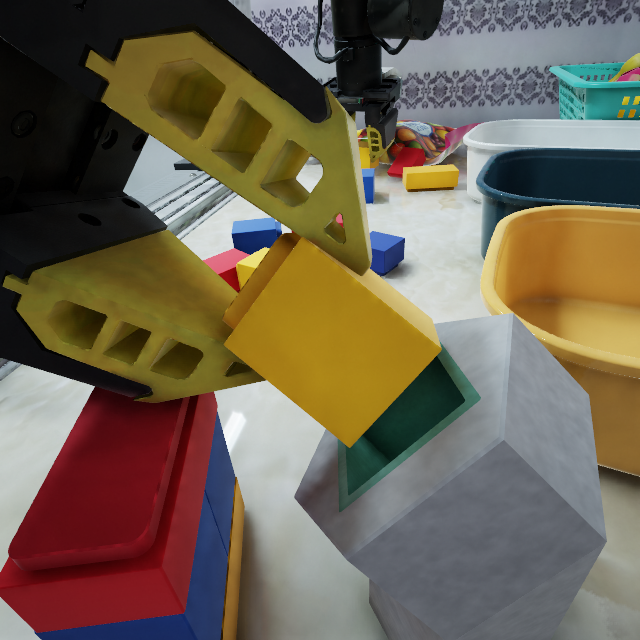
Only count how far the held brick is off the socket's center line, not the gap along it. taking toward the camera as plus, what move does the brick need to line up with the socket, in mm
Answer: -2 mm
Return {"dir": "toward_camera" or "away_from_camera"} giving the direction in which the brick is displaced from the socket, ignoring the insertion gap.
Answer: {"dir": "toward_camera"}
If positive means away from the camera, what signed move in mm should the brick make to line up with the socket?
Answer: +2 mm
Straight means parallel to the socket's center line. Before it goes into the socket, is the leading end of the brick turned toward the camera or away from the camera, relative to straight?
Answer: toward
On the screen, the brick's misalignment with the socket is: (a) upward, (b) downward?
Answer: (a) upward
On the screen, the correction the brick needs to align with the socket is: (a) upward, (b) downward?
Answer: (b) downward
